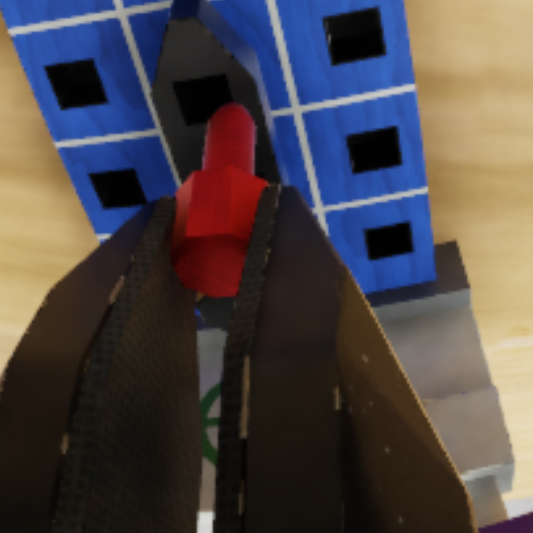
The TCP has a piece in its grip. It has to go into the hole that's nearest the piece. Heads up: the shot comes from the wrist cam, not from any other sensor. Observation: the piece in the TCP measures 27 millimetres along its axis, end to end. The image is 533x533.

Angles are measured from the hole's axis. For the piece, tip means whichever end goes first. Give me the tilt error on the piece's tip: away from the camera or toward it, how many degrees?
Toward the camera, 6°

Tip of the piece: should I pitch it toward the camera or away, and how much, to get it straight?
Away, 6°

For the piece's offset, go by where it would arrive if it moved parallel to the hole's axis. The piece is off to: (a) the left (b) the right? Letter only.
b

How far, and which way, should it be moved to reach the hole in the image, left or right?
4 mm left
